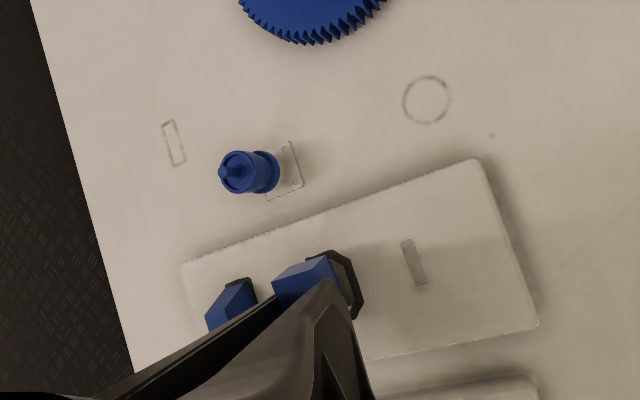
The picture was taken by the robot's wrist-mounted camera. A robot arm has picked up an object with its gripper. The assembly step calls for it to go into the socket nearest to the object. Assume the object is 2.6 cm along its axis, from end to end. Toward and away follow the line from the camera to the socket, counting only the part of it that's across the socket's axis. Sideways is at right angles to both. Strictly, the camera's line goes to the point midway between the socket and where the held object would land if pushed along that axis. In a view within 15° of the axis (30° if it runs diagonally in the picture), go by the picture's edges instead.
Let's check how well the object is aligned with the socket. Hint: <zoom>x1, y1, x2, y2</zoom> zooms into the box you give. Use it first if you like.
<zoom>290, 200, 420, 330</zoom>
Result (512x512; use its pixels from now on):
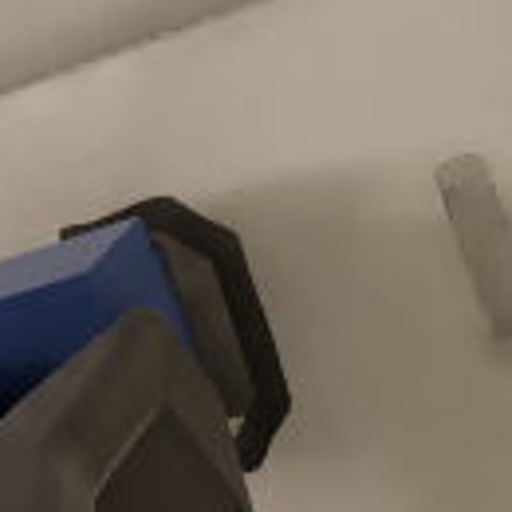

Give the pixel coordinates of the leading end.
[144, 330]

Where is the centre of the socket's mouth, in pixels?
[180, 341]

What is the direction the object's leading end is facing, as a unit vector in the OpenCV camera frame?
[0.24, -0.11, 0.97]

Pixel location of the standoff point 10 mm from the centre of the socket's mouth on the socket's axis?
[131, 371]

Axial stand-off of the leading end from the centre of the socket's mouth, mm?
4.3 mm

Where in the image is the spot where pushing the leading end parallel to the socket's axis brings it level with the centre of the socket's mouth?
[164, 319]

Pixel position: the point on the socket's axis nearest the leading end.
[160, 353]

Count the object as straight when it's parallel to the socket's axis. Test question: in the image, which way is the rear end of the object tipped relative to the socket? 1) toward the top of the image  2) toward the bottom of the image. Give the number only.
2

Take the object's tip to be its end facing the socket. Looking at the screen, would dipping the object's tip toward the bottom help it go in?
Yes

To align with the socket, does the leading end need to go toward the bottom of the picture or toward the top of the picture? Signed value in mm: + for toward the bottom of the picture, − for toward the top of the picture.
2.2

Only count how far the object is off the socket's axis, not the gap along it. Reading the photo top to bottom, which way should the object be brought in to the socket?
Toward the bottom

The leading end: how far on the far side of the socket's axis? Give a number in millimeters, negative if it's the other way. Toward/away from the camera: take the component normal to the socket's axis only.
0.2

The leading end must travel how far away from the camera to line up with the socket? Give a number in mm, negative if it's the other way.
-0.2

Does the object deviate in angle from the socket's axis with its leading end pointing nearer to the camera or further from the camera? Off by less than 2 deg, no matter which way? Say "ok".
Further
